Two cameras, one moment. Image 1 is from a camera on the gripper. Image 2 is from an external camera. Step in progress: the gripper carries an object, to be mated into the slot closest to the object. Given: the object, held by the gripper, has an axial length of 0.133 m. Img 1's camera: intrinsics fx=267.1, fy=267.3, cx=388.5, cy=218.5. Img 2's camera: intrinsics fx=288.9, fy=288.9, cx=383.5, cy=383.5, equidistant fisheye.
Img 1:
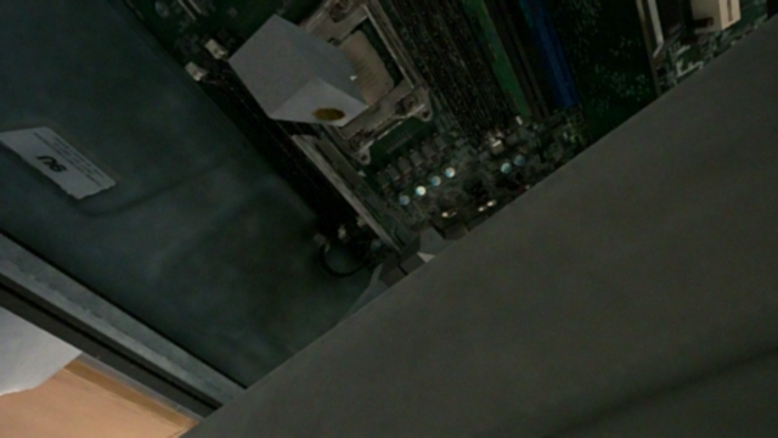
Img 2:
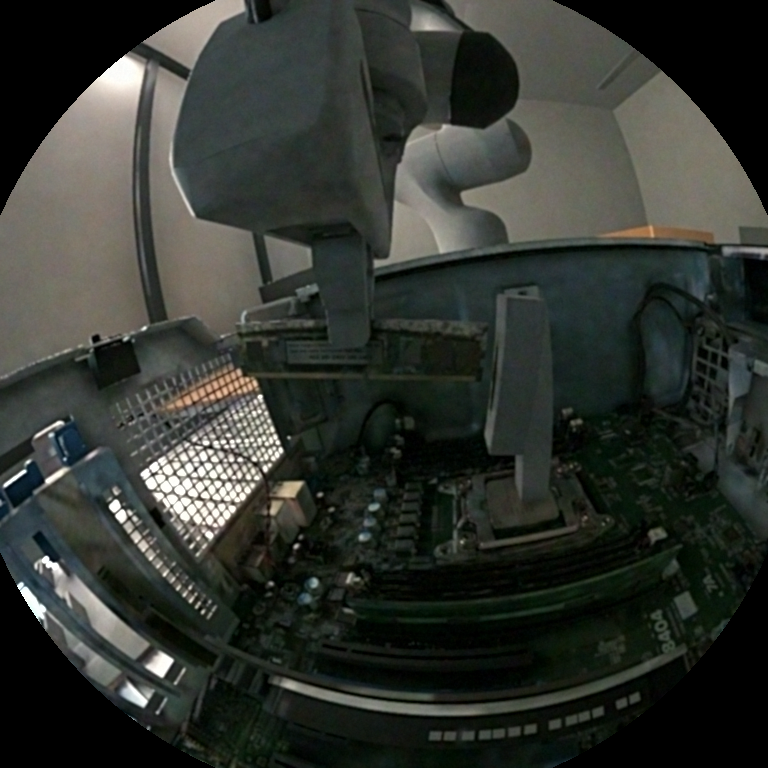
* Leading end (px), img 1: (311, 137)
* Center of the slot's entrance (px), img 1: (331, 114)
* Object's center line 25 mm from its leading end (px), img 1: (351, 183)
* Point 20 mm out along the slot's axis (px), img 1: (358, 153)
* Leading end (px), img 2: (484, 353)
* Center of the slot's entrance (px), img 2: (494, 380)
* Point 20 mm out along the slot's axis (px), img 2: (454, 378)
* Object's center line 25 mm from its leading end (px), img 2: (437, 351)
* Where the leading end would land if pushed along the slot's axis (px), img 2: (492, 353)
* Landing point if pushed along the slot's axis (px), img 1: (304, 127)
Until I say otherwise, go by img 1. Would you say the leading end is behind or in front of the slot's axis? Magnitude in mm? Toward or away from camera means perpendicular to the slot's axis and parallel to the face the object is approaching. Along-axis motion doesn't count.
7.8 mm in front
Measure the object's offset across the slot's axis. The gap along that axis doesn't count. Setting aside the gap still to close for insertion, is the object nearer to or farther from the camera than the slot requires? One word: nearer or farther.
nearer
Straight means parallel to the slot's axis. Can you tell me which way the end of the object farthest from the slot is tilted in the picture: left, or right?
Right
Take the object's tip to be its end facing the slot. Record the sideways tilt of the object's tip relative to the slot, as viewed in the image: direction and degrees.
Left, 6.3°
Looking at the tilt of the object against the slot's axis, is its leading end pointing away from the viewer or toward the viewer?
Away
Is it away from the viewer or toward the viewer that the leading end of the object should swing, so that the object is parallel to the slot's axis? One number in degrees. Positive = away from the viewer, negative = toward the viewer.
-4.0
